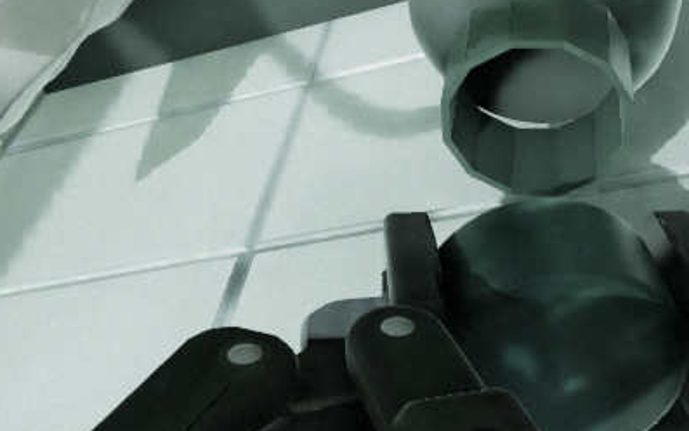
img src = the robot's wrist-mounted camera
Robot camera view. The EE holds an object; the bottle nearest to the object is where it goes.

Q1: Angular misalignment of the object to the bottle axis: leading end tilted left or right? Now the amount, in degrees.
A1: 10.8° left
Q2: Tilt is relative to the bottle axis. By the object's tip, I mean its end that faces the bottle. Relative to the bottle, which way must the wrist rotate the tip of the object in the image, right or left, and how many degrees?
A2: Right, 10.8 degrees
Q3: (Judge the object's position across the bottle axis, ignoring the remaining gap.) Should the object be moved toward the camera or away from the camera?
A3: toward the camera
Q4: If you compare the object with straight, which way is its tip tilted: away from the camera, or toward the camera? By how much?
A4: Away from the camera, 8.9 degrees
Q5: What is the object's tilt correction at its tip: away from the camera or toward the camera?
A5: The tip needs 8.9° toward the camera.
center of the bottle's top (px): (535, 122)
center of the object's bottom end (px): (536, 286)
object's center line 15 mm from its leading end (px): (554, 342)
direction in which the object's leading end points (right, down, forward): [-0.01, -0.46, 0.89]
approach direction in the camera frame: [0.17, -0.59, 0.79]
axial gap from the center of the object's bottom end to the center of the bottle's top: 2.17 cm
